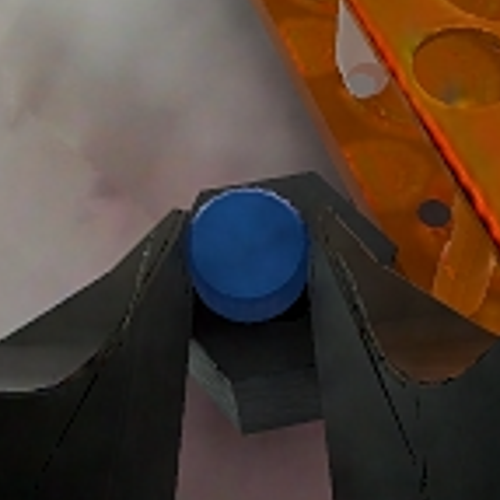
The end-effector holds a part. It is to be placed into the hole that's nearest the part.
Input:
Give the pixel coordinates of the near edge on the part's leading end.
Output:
x=255, y=321
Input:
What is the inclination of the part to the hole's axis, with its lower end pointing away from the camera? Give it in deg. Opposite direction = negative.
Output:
13
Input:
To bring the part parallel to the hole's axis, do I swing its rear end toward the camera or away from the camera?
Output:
Away
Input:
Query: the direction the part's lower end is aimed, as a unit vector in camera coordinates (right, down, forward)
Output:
[0.01, 0.34, 0.94]
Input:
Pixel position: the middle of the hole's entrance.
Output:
x=275, y=267
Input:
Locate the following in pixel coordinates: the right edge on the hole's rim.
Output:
x=336, y=260
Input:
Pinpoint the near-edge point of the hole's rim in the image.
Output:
x=282, y=323
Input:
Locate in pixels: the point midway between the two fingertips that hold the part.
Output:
x=246, y=199
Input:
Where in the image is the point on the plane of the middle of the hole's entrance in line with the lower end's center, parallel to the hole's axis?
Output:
x=250, y=270
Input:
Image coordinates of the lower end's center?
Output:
x=249, y=263
